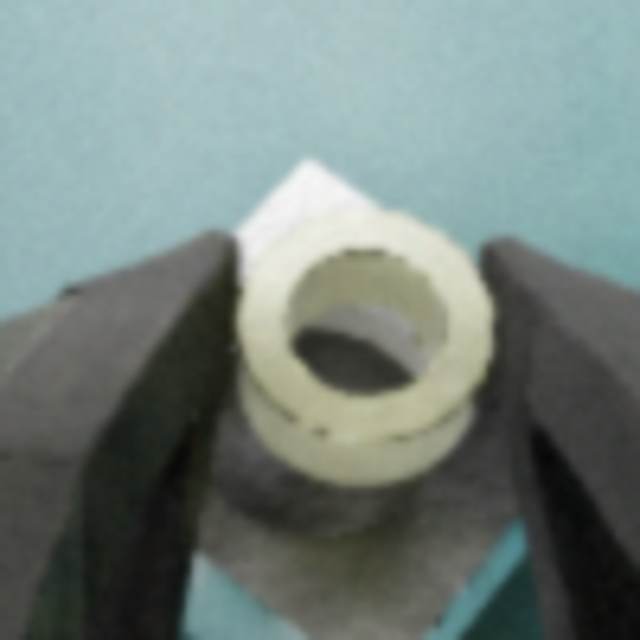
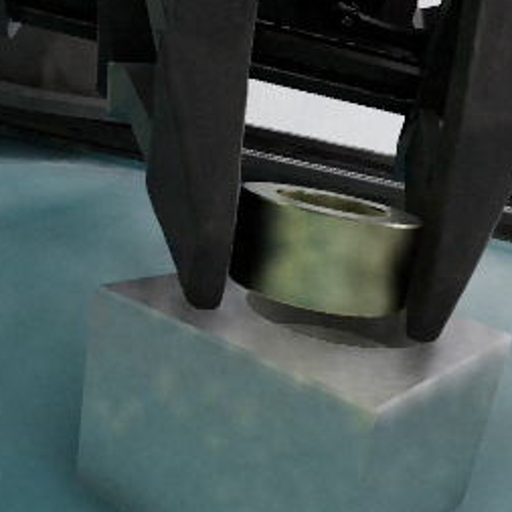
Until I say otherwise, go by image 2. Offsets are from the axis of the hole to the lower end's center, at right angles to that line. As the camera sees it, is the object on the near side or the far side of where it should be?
the near side
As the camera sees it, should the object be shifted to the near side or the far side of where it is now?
the far side
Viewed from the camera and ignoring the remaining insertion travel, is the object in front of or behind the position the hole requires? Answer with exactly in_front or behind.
in_front
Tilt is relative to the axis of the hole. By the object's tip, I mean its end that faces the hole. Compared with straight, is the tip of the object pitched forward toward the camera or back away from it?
The tip is pitched forward toward the camera.
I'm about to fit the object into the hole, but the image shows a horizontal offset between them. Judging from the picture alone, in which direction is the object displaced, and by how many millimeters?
Left, 3.9 mm.
